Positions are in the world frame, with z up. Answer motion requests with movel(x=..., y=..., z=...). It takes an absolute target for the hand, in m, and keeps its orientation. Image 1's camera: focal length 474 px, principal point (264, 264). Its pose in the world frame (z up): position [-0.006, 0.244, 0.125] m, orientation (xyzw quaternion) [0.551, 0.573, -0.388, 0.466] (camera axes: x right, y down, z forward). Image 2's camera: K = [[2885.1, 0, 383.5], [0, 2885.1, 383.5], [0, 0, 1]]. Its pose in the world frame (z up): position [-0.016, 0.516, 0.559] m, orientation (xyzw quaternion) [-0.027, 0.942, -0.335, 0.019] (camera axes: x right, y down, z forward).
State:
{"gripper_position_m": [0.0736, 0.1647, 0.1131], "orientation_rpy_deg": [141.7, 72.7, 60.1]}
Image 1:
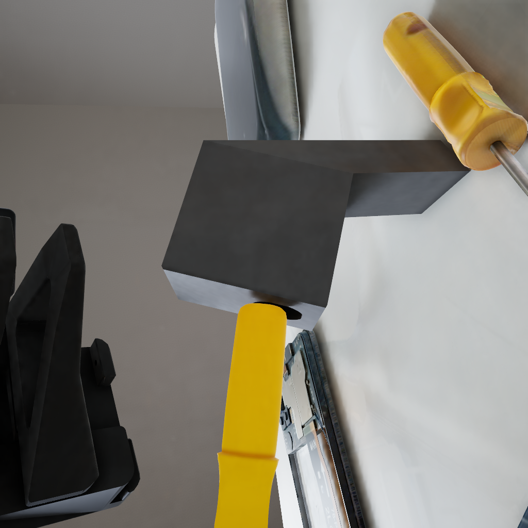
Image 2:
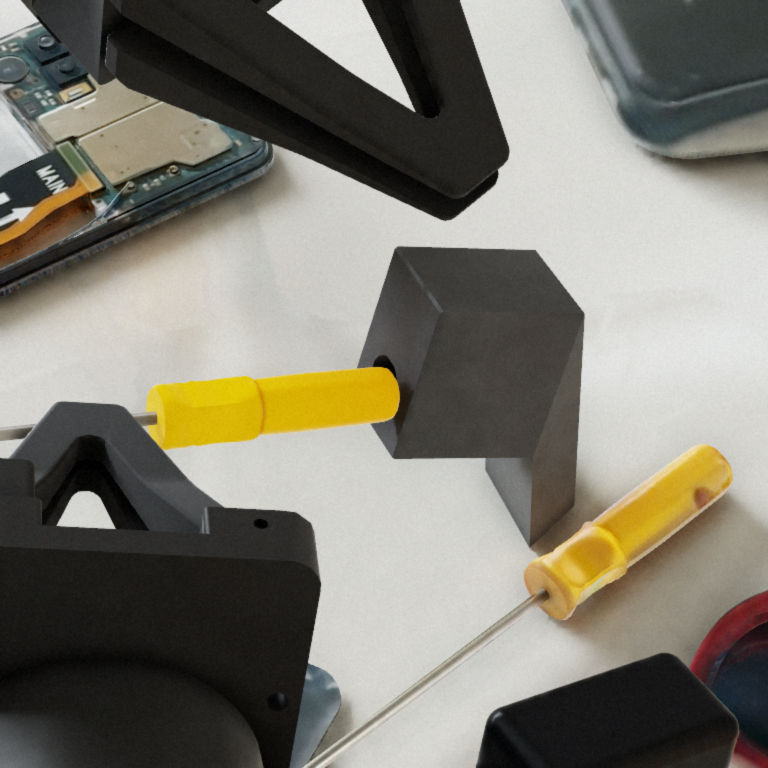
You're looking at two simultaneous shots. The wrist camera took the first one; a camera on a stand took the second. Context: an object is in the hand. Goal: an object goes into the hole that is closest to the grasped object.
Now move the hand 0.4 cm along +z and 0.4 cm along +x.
movel(x=0.0776, y=0.1647, z=0.1171)
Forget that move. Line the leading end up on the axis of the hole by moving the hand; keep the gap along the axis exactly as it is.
movel(x=0.0777, y=0.1593, z=0.1088)
